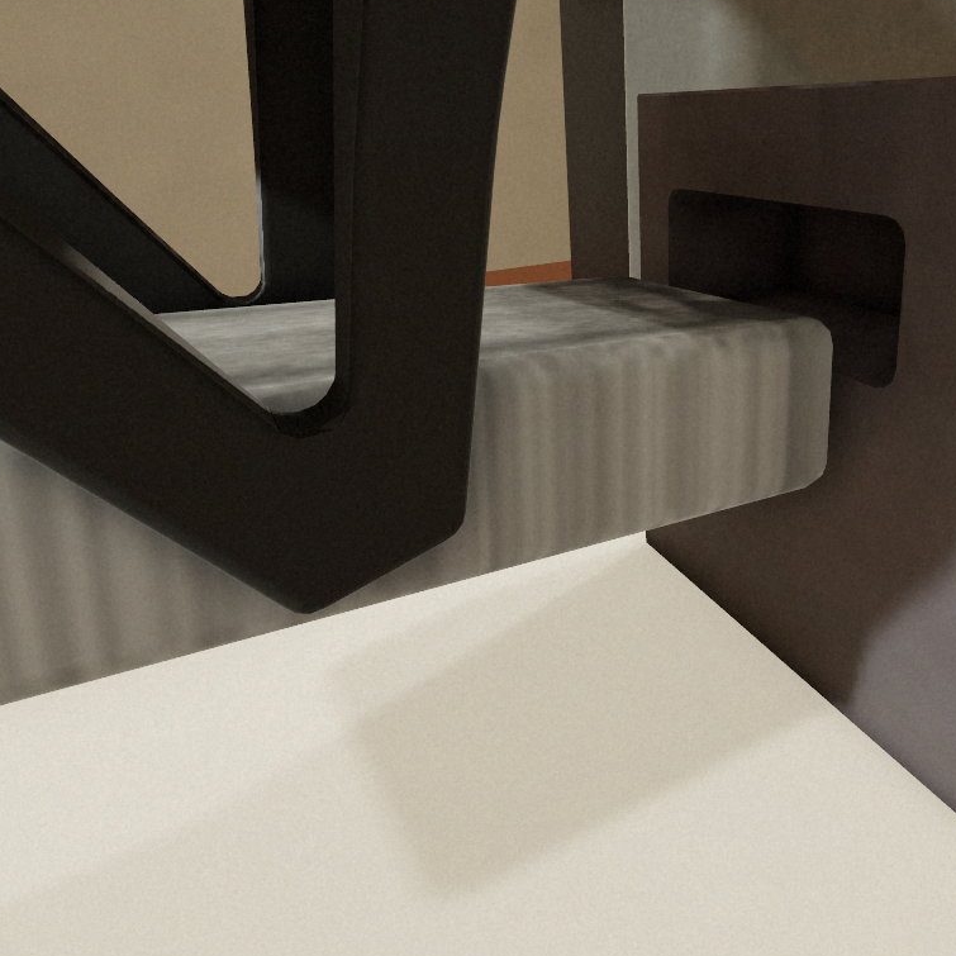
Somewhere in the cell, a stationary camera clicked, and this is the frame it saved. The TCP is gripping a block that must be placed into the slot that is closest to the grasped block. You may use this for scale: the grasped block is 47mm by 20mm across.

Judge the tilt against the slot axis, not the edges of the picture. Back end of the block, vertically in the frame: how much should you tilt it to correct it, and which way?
3.2°, down

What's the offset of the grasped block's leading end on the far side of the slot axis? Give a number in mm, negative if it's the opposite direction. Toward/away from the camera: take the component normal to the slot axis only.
+3.9

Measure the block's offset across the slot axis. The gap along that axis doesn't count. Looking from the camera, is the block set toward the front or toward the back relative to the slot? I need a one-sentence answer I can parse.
It is set toward the back.

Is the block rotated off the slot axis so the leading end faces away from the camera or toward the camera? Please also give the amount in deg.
1.4° away

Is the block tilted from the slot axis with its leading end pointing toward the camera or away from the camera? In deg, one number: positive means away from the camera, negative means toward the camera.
+1.4

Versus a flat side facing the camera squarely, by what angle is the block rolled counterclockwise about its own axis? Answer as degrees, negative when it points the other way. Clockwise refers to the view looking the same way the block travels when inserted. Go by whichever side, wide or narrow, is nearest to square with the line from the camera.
-17.5

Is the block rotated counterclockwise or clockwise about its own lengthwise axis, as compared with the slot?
counterclockwise

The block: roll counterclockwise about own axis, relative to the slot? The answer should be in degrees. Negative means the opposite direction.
+3.2
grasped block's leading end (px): (716, 362)
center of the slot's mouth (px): (762, 274)
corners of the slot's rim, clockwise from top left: (667, 186), (907, 218), (894, 395), (669, 310)
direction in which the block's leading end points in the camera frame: [0.87, -0.10, 0.48]

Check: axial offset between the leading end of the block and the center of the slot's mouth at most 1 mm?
no
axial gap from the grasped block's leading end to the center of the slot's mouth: 7.8 mm
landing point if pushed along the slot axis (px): (760, 352)
